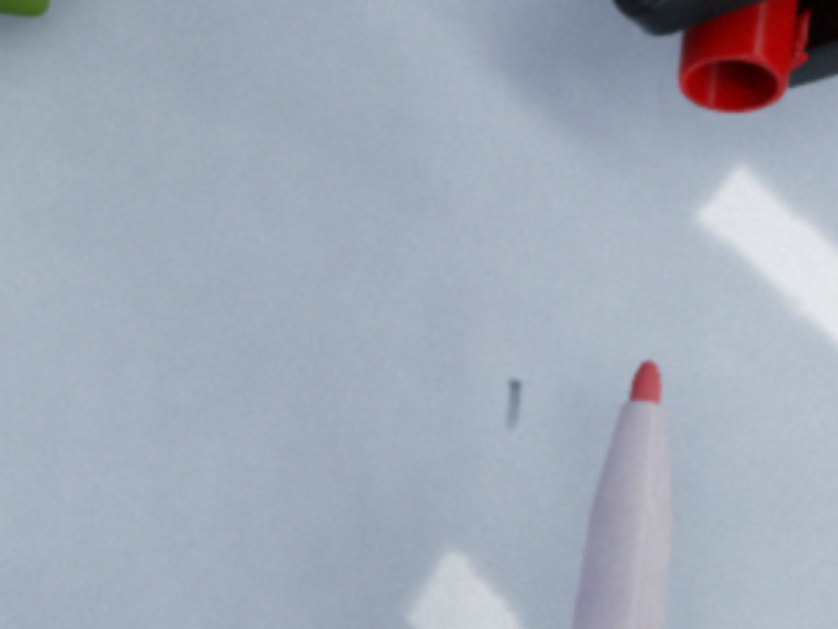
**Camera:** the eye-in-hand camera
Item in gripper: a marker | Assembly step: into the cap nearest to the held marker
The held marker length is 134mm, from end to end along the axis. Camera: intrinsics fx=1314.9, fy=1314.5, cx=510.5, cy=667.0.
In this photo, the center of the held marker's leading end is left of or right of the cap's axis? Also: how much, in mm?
5 mm left

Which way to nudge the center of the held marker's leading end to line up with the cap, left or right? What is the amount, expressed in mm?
5 mm right

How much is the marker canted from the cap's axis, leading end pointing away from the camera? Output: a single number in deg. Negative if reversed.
-4

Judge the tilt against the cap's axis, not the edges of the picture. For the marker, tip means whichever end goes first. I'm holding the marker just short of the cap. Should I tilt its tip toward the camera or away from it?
Away from the camera.
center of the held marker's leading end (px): [649, 361]
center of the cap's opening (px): [732, 85]
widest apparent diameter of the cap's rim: 92 px
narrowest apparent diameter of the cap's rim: 49 px
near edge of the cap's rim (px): [735, 60]
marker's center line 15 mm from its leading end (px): [630, 518]
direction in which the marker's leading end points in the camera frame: [0.12, -0.99, 0.01]
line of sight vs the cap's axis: 61°
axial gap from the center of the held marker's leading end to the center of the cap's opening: 28 mm
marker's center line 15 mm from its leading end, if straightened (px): [632, 516]
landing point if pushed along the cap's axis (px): [680, 82]
